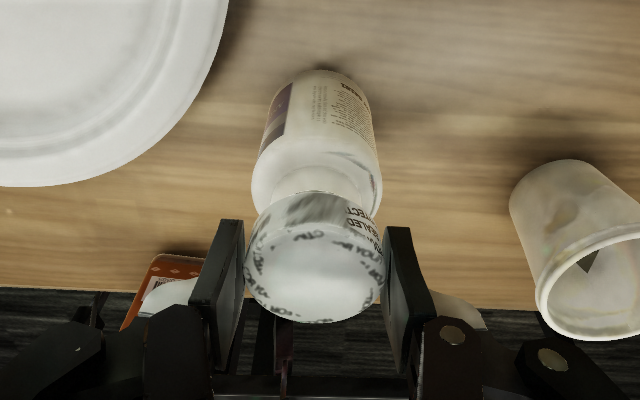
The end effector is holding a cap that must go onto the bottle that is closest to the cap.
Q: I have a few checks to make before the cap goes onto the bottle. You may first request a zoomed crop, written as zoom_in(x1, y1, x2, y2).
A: zoom_in(180, 100, 400, 320)
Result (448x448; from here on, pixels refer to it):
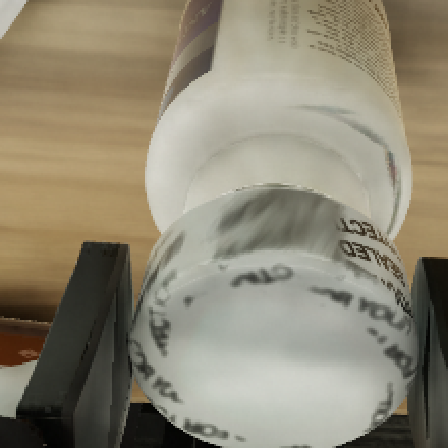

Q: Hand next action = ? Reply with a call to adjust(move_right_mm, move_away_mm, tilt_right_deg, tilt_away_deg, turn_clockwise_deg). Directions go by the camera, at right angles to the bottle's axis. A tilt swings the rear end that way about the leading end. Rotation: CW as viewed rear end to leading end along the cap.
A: adjust(-0.2, -0.3, 0, -1, 0)

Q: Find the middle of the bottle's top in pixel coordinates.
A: (275, 267)

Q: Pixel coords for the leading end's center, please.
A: (275, 286)

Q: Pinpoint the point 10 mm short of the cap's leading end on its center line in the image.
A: (273, 333)

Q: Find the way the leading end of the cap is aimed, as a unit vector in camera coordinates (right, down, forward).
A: [0.02, -0.59, 0.80]

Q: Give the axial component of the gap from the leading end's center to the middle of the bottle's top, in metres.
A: 0.004

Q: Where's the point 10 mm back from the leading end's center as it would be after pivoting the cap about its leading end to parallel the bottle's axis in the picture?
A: (273, 333)

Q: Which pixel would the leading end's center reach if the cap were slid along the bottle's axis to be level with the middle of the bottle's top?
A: (276, 268)
